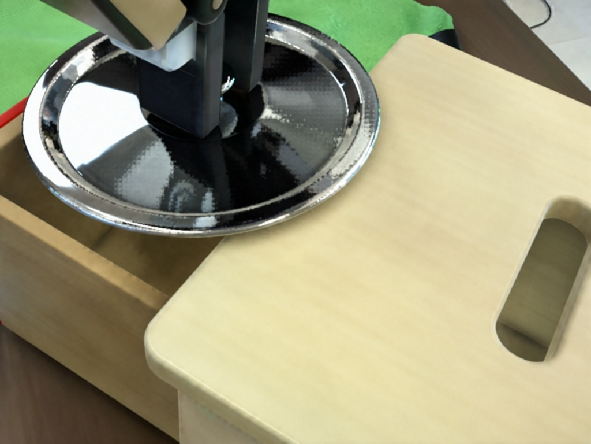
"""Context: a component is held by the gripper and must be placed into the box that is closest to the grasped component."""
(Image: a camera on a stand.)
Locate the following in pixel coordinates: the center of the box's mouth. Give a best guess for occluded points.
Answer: (233, 157)

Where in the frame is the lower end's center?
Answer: (205, 109)

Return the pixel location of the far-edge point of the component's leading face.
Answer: (211, 26)

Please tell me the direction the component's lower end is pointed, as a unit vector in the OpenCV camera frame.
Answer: [-0.02, 0.67, 0.75]

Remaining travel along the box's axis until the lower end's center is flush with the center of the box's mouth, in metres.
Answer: 0.019 m

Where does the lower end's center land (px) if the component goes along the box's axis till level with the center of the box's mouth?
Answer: (204, 155)

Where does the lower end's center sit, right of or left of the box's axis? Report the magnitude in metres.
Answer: left, 0.009 m

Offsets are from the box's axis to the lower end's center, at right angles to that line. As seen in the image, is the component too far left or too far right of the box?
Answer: Too far left

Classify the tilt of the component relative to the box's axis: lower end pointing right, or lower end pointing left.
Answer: right

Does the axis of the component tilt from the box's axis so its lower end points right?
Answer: yes

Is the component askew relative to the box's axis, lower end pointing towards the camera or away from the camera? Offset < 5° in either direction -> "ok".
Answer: ok

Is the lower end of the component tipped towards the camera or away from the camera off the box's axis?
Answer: towards
